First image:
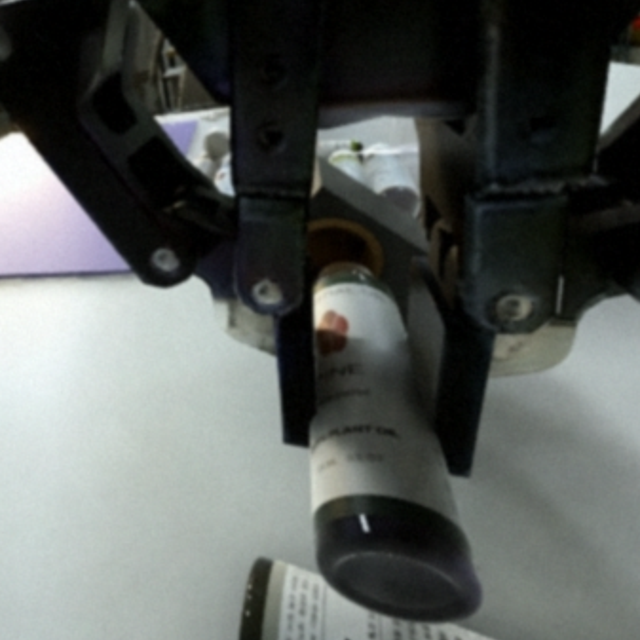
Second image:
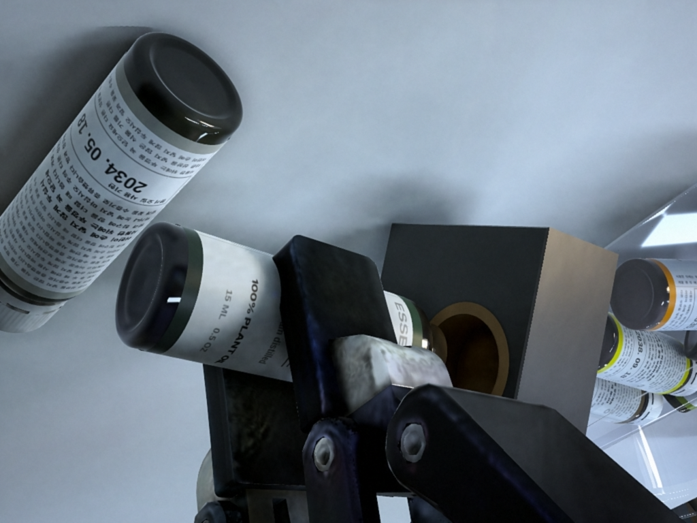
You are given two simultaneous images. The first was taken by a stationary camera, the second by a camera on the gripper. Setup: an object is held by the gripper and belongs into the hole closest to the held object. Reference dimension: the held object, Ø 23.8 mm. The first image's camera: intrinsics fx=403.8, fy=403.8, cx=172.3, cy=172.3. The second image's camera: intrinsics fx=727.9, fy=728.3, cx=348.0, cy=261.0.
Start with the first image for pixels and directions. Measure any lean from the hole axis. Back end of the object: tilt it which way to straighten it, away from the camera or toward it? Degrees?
Toward the camera, 4°
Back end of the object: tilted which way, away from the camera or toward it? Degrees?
Away from the camera, 4°
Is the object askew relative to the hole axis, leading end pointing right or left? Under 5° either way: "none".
none
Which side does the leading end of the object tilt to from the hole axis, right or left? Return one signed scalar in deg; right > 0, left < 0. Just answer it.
1
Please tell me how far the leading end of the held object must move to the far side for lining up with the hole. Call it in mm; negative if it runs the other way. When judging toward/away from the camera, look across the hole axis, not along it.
-3
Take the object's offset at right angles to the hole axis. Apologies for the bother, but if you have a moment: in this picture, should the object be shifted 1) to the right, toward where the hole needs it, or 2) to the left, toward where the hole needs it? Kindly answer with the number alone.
2
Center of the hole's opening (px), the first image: [331, 260]
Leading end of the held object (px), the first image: [345, 282]
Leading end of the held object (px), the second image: [422, 356]
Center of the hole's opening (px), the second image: [458, 365]
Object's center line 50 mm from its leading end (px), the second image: [236, 307]
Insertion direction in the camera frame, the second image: [0.78, 0.21, 0.59]
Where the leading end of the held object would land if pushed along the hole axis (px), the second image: [445, 360]
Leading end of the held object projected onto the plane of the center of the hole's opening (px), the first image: [342, 268]
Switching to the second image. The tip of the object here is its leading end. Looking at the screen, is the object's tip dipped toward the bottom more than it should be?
Yes
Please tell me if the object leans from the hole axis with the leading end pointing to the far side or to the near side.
Near side
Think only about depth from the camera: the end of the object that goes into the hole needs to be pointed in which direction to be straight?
Away from the camera
